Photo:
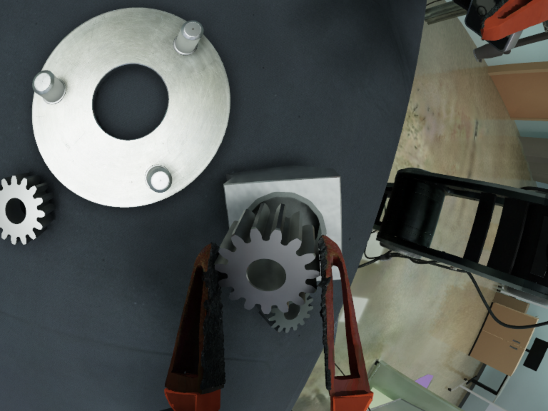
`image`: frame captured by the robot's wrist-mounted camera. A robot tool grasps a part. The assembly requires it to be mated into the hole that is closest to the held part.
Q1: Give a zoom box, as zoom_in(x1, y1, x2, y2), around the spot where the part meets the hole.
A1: zoom_in(200, 130, 370, 300)
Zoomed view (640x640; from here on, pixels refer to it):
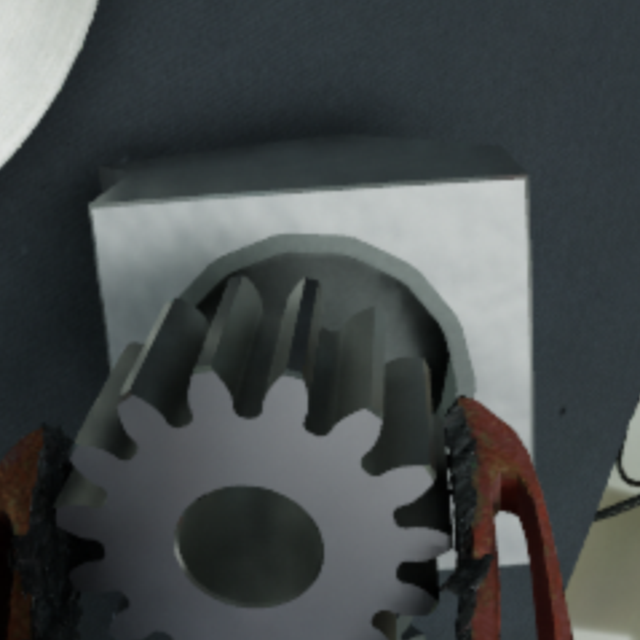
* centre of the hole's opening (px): (310, 393)
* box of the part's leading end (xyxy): [110, 274, 442, 569]
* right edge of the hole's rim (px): (453, 417)
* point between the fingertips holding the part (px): (262, 432)
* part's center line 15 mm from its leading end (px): (259, 496)
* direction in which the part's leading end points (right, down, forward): [0.10, -0.36, 0.93]
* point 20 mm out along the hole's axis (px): (303, 447)
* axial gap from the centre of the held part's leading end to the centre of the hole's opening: 27.4 mm
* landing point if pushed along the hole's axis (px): (288, 360)
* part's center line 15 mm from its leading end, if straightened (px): (262, 483)

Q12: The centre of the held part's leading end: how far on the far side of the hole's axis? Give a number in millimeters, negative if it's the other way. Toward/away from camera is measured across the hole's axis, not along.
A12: -4.6

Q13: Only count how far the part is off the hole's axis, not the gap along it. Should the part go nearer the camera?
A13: No

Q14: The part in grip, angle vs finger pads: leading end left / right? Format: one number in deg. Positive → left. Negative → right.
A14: 0

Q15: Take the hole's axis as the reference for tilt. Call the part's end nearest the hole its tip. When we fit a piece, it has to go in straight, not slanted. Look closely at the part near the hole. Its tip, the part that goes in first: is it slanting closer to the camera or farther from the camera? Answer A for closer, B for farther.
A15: A

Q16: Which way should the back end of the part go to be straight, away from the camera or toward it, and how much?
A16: Toward the camera, 7 degrees.

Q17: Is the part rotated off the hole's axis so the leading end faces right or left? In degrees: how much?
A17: 0°
